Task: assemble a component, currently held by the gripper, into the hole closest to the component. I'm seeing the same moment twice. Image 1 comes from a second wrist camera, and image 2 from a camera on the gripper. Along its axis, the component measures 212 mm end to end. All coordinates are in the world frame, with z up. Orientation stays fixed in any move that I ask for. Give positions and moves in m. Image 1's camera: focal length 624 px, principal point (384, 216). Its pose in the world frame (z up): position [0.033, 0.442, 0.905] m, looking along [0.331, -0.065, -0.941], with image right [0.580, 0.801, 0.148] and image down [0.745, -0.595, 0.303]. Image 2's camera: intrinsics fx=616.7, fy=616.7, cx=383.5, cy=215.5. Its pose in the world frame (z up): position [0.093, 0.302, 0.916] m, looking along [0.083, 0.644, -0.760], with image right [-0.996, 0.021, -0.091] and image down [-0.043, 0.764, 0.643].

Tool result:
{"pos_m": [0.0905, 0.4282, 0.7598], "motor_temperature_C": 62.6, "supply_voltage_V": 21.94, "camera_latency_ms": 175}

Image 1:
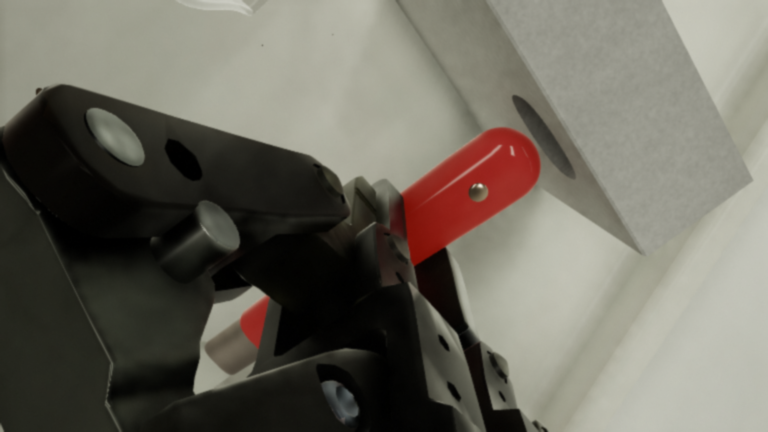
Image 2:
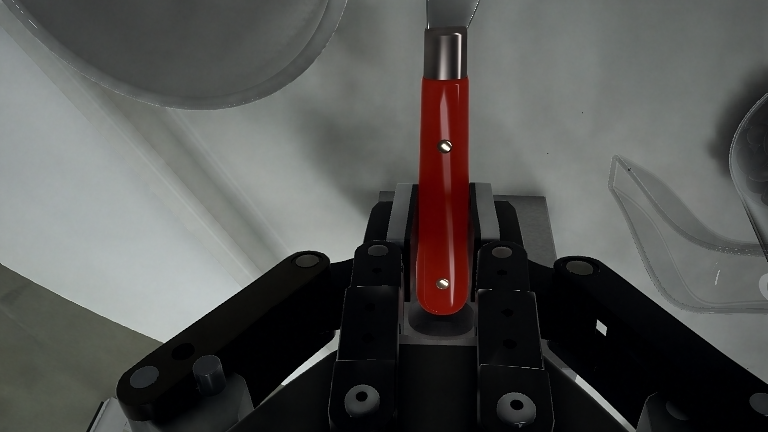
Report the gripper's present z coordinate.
0.7598

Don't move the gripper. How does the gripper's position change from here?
[0.0000, 0.0000, 0.0000]
